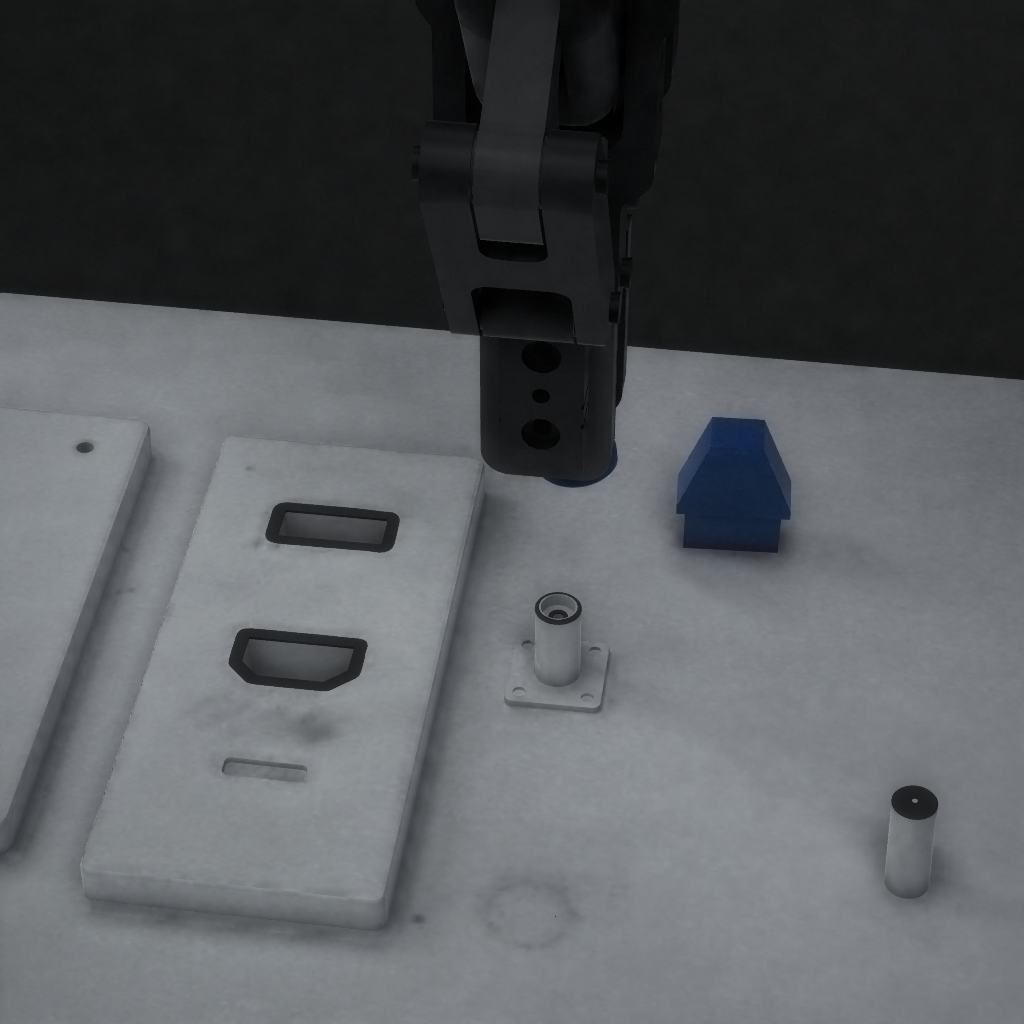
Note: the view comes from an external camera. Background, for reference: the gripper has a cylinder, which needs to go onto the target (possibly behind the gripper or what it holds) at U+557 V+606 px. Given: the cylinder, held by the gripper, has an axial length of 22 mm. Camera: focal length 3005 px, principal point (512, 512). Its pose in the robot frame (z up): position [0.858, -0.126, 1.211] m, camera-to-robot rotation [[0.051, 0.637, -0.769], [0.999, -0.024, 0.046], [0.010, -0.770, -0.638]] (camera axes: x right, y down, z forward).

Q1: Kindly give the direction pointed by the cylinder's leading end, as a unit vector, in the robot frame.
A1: [0.02, 0.13, -0.99]

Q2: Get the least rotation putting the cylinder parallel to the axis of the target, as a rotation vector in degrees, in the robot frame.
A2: [-8, 1, 0]

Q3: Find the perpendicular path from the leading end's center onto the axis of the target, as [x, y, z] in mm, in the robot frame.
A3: [7.9, -3.3, 0.0]

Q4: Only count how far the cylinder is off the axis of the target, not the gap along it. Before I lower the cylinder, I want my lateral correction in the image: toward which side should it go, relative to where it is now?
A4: The left.

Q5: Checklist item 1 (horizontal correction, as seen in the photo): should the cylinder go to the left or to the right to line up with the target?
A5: Left

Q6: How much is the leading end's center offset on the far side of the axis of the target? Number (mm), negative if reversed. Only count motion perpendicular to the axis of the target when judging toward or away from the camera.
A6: 8.1

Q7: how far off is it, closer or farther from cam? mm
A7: farther, 8.1 mm

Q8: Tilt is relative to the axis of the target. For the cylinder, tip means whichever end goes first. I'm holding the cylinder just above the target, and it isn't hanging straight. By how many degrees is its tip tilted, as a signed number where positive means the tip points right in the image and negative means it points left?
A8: 8°

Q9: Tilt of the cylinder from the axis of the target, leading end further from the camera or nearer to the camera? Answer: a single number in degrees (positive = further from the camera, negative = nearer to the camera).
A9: -1

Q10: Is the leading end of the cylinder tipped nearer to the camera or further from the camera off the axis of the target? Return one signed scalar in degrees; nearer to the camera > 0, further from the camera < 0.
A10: 1

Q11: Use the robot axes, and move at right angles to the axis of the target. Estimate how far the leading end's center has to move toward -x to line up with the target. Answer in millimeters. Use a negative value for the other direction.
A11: -7.9

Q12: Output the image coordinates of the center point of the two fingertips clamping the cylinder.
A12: (554, 396)

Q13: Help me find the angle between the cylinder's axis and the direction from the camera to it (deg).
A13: 52

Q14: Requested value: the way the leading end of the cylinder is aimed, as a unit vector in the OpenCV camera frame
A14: [0.12, 0.77, 0.62]

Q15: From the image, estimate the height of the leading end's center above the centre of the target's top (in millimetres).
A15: 25.9

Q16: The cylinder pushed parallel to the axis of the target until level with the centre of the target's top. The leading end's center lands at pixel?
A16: (573, 576)
